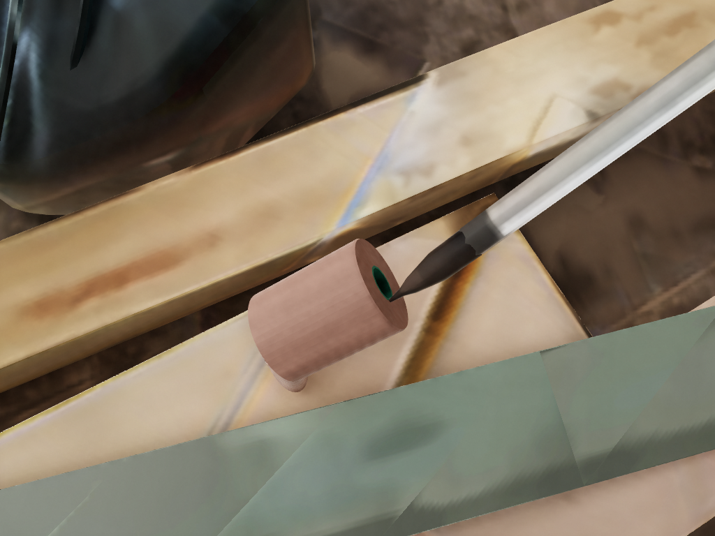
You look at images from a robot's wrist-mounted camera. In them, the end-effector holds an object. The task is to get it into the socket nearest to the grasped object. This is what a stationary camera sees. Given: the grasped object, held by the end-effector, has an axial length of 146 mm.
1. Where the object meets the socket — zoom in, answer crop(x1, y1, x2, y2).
crop(340, 200, 540, 400)
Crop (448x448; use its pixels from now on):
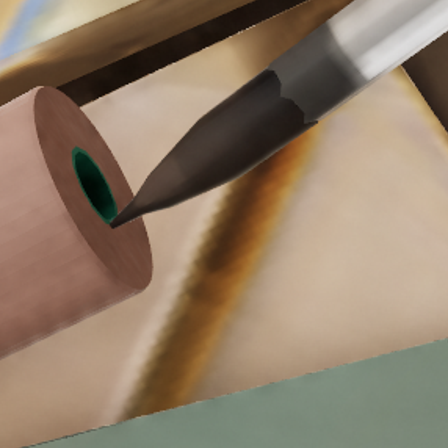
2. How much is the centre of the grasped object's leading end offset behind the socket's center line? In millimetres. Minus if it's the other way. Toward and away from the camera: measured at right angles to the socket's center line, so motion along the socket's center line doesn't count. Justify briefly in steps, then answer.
Leading end at x=111, y=226, socket at x=95, y=186
Gap along the axis ≈ 2.1 mm
Pushed straight in, it lands at x=95, y=234
Its miss has a component of 21.7 px toward the viewer
Scale that way ≈ 2.69 px/mm
Offset = 21.7 / 2.69 = 8.1 mm
Answer: -8.1
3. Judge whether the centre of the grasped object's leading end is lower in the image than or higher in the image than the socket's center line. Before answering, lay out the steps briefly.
Leading end at x=111, y=226, socket at x=95, y=186
Gap along the axis ≈ 2.1 mm
Pushed straight in, it lands at x=95, y=234
Its miss has a component of 42.9 px toward the bottom of the picture
Scale that way ≈ 8.94 px/mm
Offset = 42.9 / 8.94 = 4.8 mm
Answer: Lower
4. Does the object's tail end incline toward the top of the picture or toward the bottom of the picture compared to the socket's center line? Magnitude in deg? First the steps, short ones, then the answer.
Leading end at x=111, y=226
30 mm back along its center line: x=335, y=62
If it were straight, that would be at x=362, y=100
The difference has a component of 45.6 px toward the top of the picture
At about 9.87 px/mm, that's 45.6 / 9.87 = 4.6 mm
Its tail end leans asin(4.6 / 30) = 9° that way, so its leading end points toward the bottom of the picture
Answer: Up, 9 deg
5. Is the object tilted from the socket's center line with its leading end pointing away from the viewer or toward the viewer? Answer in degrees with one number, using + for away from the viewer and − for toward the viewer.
4
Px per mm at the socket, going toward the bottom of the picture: 8.7
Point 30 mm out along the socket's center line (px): x=331, y=65
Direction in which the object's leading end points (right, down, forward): [-0.74, 0.57, 0.37]
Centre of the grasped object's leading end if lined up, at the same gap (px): x=110, y=178
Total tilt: 10 deg
